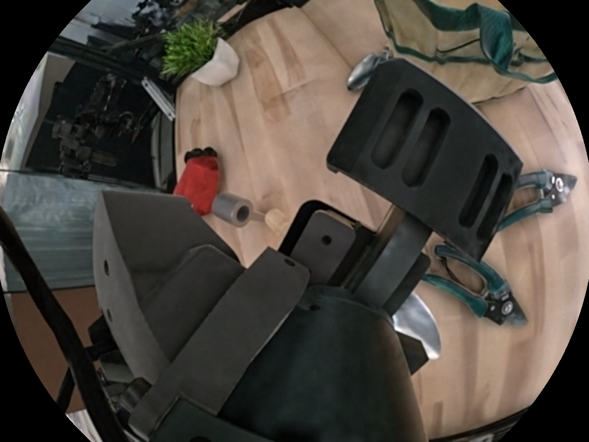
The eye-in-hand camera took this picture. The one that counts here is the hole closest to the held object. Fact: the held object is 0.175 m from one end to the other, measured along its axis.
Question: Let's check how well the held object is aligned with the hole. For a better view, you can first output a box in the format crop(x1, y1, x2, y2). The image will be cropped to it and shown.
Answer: crop(230, 150, 330, 250)
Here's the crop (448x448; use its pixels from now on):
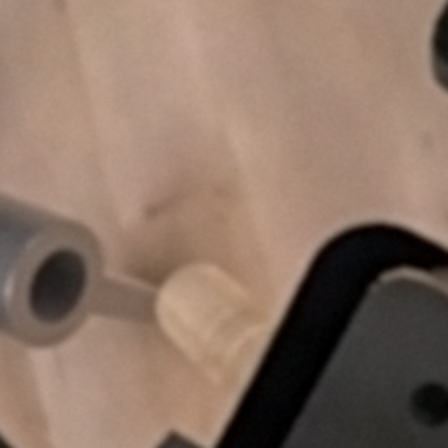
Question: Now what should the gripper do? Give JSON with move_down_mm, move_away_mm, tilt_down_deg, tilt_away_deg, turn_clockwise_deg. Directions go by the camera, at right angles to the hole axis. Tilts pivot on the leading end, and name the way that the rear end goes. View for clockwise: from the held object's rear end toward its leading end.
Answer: {"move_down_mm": 9.2, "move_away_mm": -1.2, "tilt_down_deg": -15, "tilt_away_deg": 11, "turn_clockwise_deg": 0}
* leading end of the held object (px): (183, 292)
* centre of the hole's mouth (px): (58, 286)
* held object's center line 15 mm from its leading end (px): (225, 330)
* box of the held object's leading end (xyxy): [152, 260, 212, 323]
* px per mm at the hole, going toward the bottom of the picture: 4.5
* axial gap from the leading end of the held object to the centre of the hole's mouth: 30.4 mm
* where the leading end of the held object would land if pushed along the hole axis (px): (78, 249)
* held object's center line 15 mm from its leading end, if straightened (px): (242, 317)
